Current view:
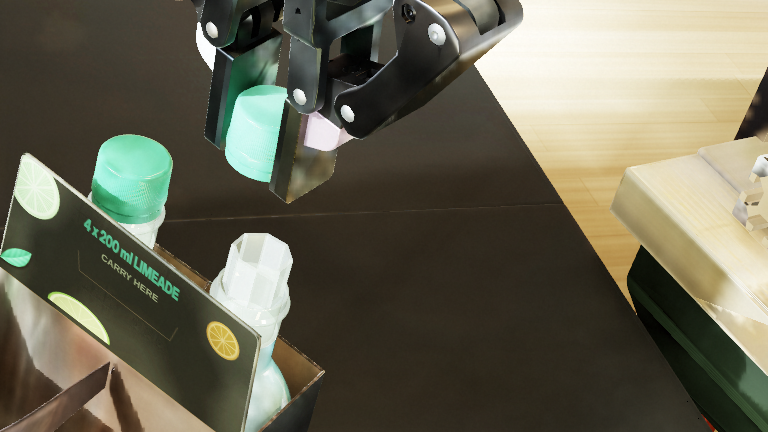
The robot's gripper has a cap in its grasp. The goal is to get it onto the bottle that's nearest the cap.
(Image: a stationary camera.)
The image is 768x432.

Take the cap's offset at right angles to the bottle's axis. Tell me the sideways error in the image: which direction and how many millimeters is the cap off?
Left, 7.0 mm
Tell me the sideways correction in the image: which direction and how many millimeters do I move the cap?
Right, 7.0 mm
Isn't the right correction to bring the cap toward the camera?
Yes
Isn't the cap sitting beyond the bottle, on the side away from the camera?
Yes
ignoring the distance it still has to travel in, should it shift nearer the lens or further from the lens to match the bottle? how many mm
nearer the lens, 4.9 mm
